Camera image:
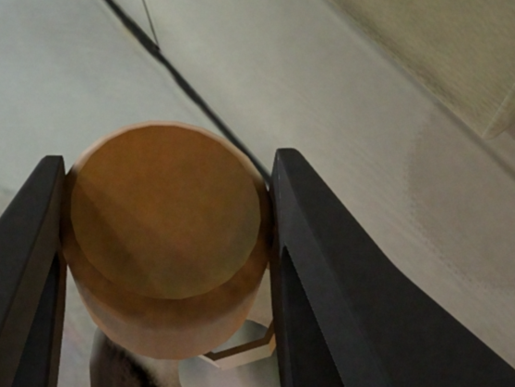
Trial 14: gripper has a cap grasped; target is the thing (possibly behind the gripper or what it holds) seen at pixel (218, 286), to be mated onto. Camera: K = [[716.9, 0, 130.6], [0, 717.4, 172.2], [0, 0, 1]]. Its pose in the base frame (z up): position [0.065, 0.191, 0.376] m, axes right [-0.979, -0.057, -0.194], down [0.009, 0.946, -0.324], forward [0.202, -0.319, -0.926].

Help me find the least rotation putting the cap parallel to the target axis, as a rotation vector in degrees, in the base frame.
[-8, 11, 0]
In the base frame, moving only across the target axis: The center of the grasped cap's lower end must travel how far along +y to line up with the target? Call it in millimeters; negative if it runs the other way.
+1
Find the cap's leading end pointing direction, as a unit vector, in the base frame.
[0.19, 0.13, -0.97]
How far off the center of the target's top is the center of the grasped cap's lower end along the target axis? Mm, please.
Hard to tell from nearly end-on: roughly 1 to 17 mm. A look from the side would help.
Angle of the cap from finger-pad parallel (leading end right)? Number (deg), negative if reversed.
-2
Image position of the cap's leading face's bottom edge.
(168, 361)
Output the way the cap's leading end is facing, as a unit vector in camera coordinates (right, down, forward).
[0.00, 0.44, 0.90]
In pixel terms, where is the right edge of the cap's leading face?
(258, 271)
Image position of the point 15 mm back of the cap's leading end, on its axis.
(170, 240)
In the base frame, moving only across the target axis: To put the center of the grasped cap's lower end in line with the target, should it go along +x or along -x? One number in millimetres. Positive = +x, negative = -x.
-9
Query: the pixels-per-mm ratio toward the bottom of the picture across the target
5.0
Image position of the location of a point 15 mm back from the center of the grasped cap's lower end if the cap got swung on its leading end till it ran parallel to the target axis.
(153, 251)
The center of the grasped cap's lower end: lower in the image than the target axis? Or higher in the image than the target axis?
Higher
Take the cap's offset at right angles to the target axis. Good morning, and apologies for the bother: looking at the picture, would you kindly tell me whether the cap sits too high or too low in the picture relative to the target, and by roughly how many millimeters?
Too high, by 2 mm
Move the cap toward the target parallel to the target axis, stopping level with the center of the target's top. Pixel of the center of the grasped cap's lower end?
(174, 280)
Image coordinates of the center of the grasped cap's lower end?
(166, 269)
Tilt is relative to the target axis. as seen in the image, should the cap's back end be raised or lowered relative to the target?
it should be lowered.
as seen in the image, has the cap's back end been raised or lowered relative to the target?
it's been raised.
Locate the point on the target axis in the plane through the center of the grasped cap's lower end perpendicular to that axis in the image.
(213, 275)
